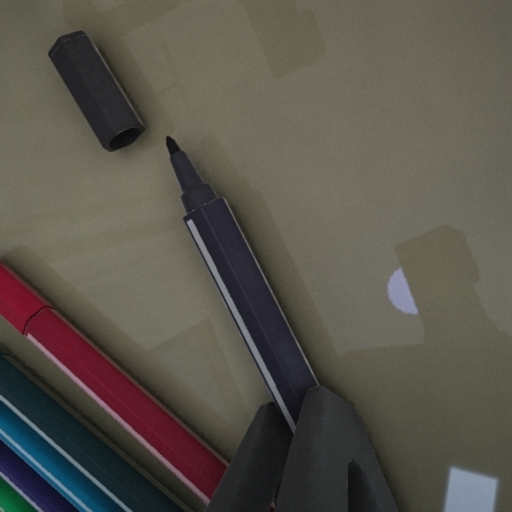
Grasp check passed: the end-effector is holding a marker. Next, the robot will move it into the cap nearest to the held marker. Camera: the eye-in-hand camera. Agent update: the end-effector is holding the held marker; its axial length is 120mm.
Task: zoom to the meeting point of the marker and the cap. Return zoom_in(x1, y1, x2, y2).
zoom_in(20, 0, 290, 270)
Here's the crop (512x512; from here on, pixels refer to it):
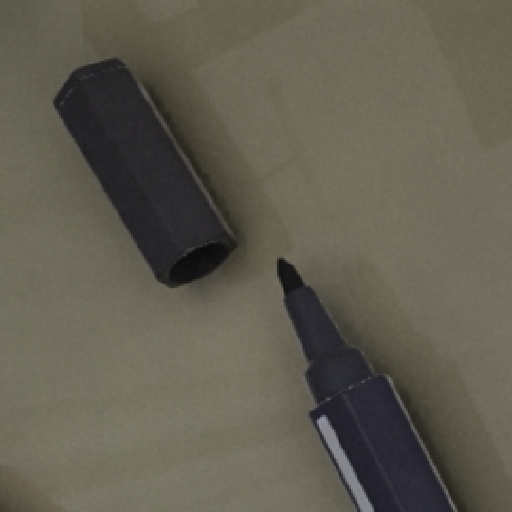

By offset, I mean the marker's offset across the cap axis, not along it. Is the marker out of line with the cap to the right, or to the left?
right

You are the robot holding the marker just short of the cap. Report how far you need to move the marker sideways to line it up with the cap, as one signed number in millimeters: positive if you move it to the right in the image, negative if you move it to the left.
-8.4 mm

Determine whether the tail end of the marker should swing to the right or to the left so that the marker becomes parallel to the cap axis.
Right

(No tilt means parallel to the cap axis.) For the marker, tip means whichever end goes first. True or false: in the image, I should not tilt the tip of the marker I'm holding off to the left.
False

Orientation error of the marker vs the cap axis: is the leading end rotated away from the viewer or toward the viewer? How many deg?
5 degrees toward

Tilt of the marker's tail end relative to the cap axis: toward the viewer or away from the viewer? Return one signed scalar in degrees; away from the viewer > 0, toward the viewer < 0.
5

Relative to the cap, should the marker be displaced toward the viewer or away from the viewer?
Away from the viewer

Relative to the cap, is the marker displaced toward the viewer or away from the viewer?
Toward the viewer
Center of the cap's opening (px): [198, 262]
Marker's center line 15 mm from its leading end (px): [338, 374]
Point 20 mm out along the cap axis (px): [281, 399]
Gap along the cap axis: 7.6 mm
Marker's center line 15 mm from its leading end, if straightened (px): [346, 367]
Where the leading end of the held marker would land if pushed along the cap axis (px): [245, 202]
